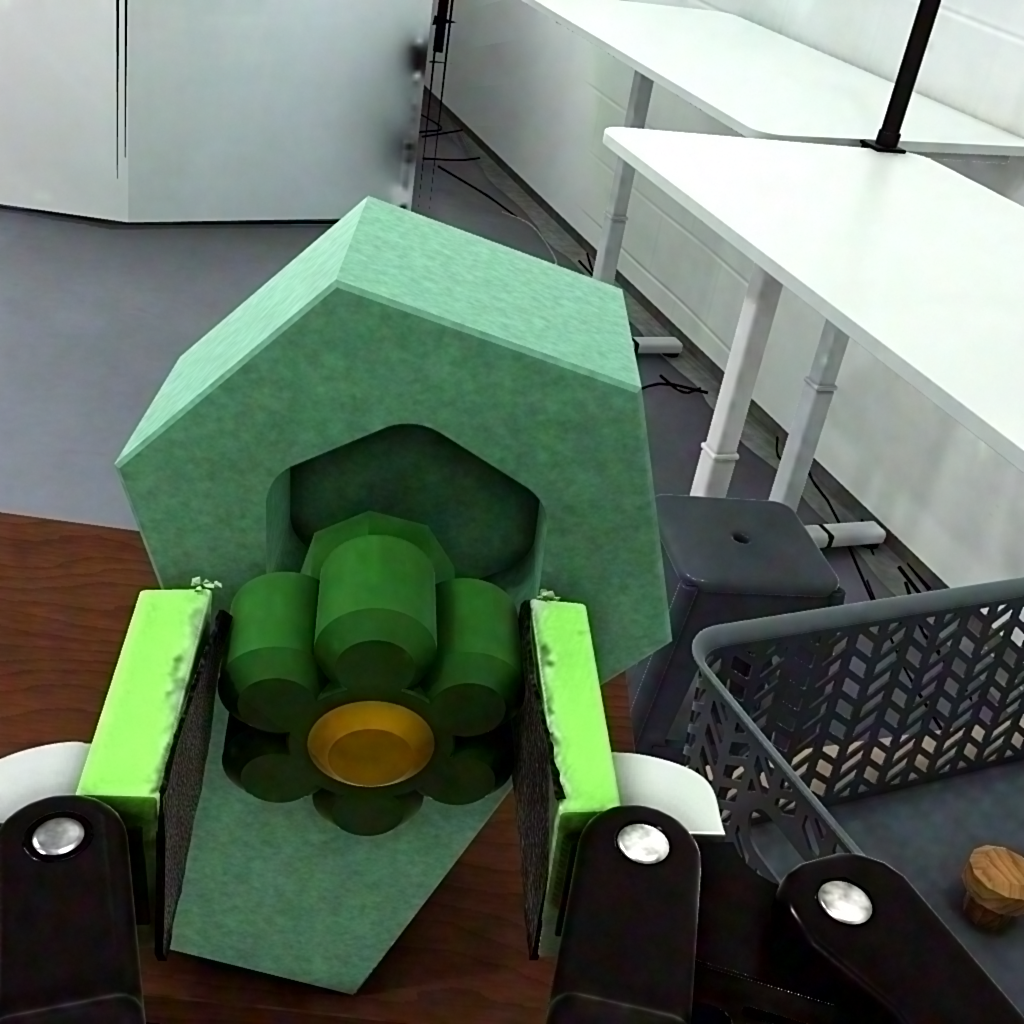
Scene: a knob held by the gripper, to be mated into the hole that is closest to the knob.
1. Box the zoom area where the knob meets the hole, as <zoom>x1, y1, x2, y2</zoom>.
<zoom>100, 210, 680, 790</zoom>
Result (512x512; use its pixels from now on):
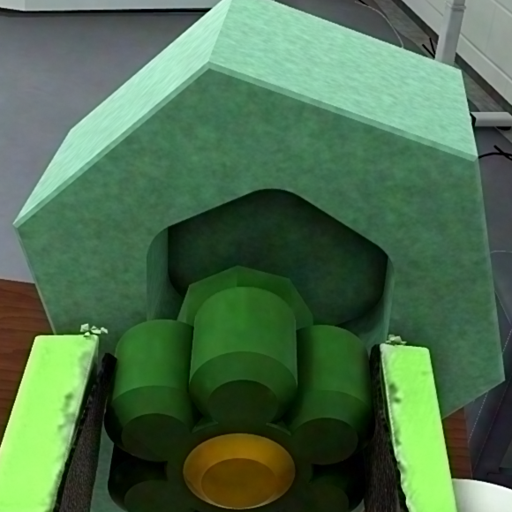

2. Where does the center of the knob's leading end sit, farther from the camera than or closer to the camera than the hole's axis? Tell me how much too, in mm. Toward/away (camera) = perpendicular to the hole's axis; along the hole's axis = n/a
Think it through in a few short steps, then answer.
Leading end at (244, 318), hole at (268, 307)
Gap along the axis ≈ 2.8 mm
Pushed straight in, it lands at (246, 308)
Its miss has a component of 4.7 px farther from the camera
Scale that way ≈ 5.22 px/mm
Offset = 4.7 / 5.22 = 0.9 mm
Final answer: farther, 0.9 mm

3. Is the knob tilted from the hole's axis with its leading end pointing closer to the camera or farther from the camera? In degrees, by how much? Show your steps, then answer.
If it were straight, the knob would be seen about 34° from end-on
It's seen about 40° from end-on
Its back end leans 40 - 34 = 6° farther from the camera, so its leading end points closer to the camera
Final answer: closer, 6°

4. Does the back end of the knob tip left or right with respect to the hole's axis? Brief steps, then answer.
Leading end at (244, 318)
30 mm back along its center line: (239, 461)
If it were straight, that would be at (220, 441)
The difference has a component of 22.0 px right
At about 7.45 px/mm, that's 22.0 / 7.45 = 3.0 mm
Its back end leans asin(3.0 / 30) = 6° that way, so its leading end points left
Final answer: right
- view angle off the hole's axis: 33°
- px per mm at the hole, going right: 6.3
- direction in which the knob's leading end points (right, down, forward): [-0.07, -0.61, 0.79]
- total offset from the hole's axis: 3.7 mm
